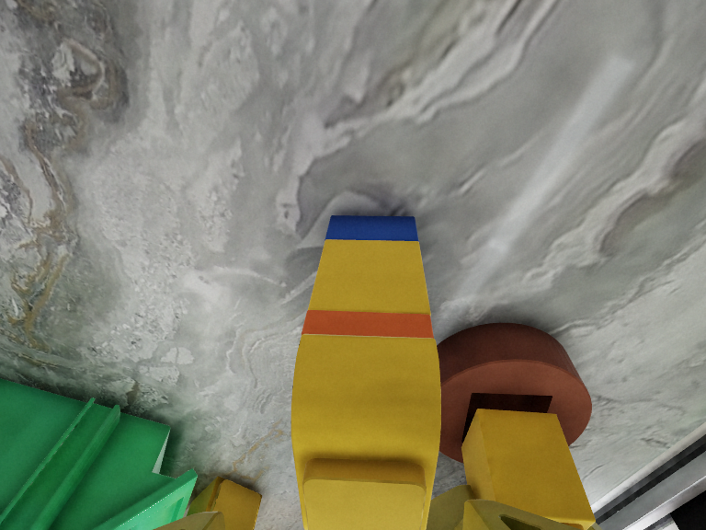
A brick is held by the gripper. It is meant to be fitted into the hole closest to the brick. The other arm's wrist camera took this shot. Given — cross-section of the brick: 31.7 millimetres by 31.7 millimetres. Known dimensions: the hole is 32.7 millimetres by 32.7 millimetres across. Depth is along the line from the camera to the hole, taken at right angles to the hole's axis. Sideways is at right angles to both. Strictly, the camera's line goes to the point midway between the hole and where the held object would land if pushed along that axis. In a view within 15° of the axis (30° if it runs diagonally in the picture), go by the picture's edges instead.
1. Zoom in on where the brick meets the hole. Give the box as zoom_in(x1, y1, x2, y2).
zoom_in(410, 340, 600, 530)
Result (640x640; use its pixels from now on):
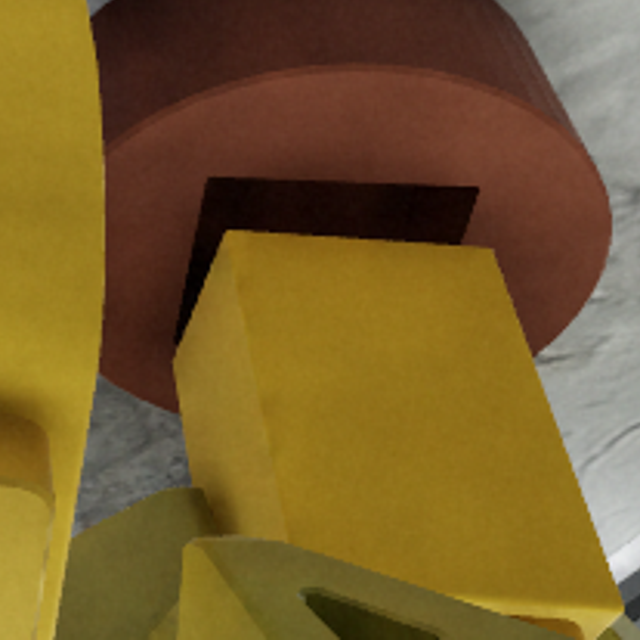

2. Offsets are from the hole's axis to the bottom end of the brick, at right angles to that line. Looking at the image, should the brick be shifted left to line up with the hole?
No

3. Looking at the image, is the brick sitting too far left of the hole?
Yes

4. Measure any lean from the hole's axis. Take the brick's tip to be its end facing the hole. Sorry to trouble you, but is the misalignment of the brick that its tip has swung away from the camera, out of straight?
No

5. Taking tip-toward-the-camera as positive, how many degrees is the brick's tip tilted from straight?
6.6 degrees

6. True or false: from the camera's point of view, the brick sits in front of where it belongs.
False

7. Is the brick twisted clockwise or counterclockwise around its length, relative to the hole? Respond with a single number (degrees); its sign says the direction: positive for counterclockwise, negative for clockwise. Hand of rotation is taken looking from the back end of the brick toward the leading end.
-3.3

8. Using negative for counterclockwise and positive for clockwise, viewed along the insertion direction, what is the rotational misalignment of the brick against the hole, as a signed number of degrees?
+3.3°

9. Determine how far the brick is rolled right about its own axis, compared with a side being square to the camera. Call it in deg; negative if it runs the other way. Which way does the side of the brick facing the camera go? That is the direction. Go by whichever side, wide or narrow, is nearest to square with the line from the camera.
+22.5

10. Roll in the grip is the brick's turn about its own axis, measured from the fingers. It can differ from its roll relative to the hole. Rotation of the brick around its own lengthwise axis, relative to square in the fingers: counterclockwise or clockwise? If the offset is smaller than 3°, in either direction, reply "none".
none
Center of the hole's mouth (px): [318, 269]
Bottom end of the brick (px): [323, 308]
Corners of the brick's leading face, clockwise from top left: [225, 228], [493, 247], [410, 379], [171, 363]
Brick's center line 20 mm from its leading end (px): [365, 473]
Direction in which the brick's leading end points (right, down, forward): [0.05, -0.62, 0.78]
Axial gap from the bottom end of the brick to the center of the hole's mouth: 4.2 mm
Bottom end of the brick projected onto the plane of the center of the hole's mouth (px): [314, 279]
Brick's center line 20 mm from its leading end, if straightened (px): [369, 462]
